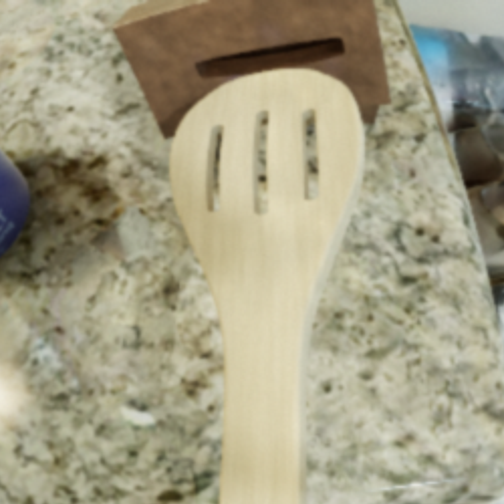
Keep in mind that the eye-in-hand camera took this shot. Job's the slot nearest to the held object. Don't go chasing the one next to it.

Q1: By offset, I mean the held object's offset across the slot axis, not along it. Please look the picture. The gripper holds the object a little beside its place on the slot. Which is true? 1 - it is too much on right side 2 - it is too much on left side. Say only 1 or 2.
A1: 1

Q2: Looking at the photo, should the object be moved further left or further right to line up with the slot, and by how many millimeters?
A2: Further left, 1.2 mm

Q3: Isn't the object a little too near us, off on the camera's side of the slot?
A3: Yes

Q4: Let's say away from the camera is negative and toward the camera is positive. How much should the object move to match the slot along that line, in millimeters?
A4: -5.2 mm

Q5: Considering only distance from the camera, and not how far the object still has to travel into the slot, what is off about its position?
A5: It is too close to the camera

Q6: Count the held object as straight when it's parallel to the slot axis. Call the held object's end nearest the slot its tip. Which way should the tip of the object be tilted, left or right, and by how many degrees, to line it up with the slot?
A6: Right, 7 degrees

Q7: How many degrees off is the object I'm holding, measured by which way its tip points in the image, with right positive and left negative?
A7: -7°

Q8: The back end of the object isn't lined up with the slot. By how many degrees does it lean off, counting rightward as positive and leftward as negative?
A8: +7°

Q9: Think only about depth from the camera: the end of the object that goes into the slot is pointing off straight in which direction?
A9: Toward the camera

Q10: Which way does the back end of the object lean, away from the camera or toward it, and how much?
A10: Away from the camera, 11 degrees.

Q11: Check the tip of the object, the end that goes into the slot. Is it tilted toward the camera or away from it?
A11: Toward the camera
